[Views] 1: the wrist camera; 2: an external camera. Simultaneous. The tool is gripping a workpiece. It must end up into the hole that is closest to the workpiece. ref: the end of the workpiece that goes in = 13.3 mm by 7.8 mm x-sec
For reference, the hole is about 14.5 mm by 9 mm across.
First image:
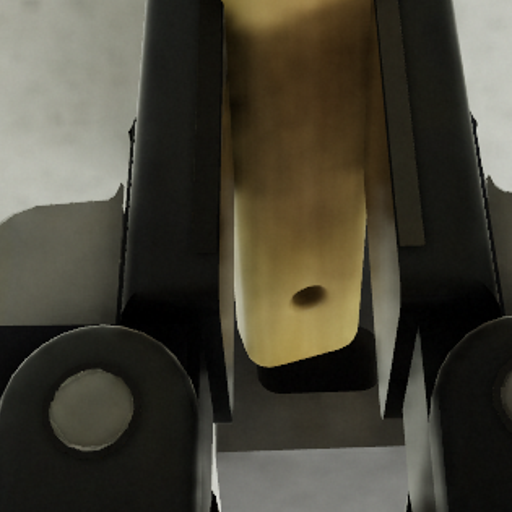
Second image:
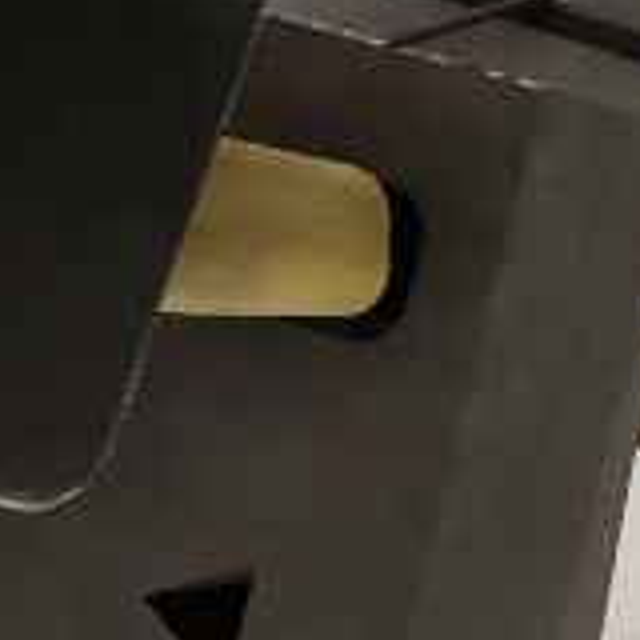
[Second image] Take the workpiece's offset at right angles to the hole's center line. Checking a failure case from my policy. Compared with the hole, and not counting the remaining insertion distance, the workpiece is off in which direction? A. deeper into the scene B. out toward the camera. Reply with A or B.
B
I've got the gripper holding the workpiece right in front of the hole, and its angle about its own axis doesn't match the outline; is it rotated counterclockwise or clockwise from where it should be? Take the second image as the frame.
It's rotated 15° counterclockwise from where it should be.
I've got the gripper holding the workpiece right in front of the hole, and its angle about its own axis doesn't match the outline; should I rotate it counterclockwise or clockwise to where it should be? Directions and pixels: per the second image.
Rotate it 15° clockwise.
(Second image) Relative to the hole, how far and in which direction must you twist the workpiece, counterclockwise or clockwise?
Twist it 15° clockwise.
